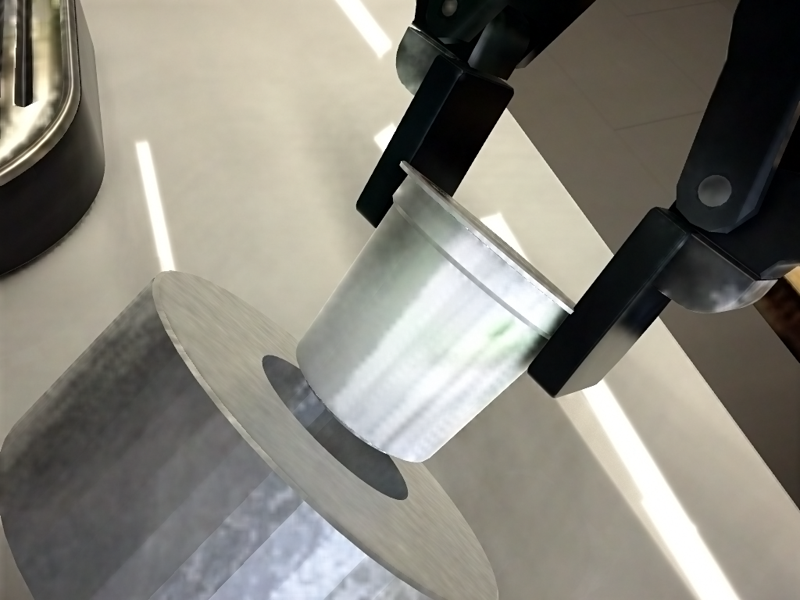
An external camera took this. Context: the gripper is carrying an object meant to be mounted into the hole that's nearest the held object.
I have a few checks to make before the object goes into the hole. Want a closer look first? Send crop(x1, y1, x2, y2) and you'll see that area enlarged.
crop(190, 160, 630, 600)
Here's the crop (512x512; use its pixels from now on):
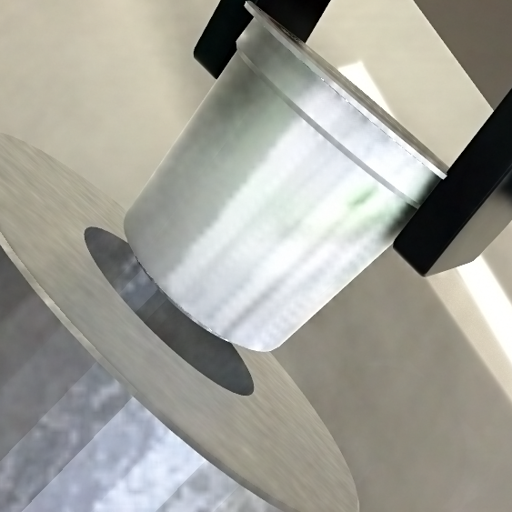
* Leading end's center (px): (197,284)
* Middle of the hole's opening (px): (170,307)
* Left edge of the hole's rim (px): (89,226)
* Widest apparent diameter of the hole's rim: 233 px
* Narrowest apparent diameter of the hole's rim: 52 px
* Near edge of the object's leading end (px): (172,311)
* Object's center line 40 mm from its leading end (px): (343,115)
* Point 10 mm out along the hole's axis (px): (209,268)
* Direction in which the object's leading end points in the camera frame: [-0.64, 0.75, 0.18]
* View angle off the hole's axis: 78°
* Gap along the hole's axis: 0.006 m
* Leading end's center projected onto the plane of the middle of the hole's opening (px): (173,309)
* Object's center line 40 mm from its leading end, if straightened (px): (352,124)
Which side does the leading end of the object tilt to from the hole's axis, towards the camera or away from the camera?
Away
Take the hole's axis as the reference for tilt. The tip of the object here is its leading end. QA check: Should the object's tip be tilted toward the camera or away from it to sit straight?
The tip should be tilted 9° toward the camera.
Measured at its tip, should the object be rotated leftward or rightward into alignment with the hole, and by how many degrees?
Leftward, 3°
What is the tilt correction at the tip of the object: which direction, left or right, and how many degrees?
Left, 3°
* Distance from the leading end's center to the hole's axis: 0.001 m
